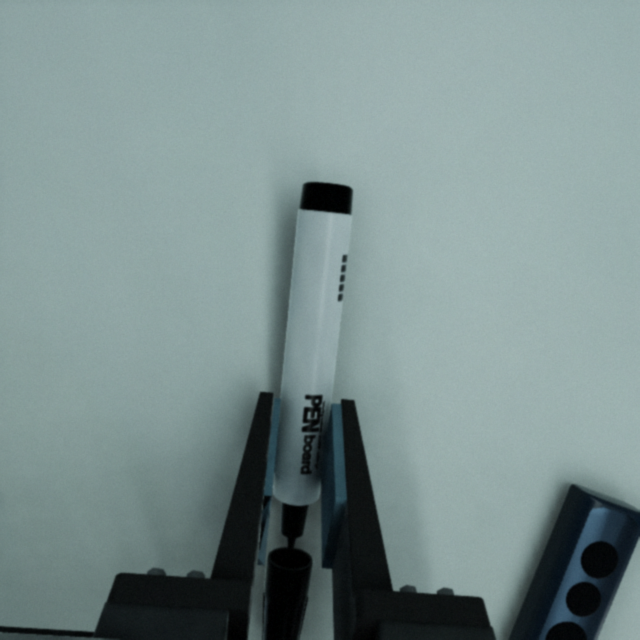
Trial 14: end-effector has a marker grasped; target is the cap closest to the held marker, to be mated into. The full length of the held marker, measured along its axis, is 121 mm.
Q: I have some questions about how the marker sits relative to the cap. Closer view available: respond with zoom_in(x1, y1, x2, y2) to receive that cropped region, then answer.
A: zoom_in(200, 470, 330, 600)
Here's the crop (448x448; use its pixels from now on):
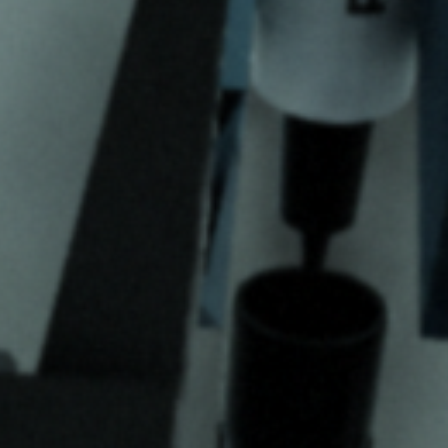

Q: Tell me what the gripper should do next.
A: Tilt the marker's back end 7.1 degrees away from the camera, pivoting on its leading end. Then slide it straight in.

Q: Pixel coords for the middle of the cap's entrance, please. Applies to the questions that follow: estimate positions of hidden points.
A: (311, 304)

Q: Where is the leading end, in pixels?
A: (312, 266)

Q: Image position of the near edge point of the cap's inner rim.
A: (307, 339)

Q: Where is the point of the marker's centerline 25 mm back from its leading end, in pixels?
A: (336, 32)

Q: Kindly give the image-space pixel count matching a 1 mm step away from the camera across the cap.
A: 5.1

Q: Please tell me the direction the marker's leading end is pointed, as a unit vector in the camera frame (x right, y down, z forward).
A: [-0.10, 0.98, 0.18]

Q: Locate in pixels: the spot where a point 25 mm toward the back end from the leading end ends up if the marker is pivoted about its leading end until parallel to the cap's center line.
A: (341, 20)

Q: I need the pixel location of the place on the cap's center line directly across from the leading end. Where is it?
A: (315, 266)

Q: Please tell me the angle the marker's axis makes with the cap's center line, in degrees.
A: 7.2 degrees
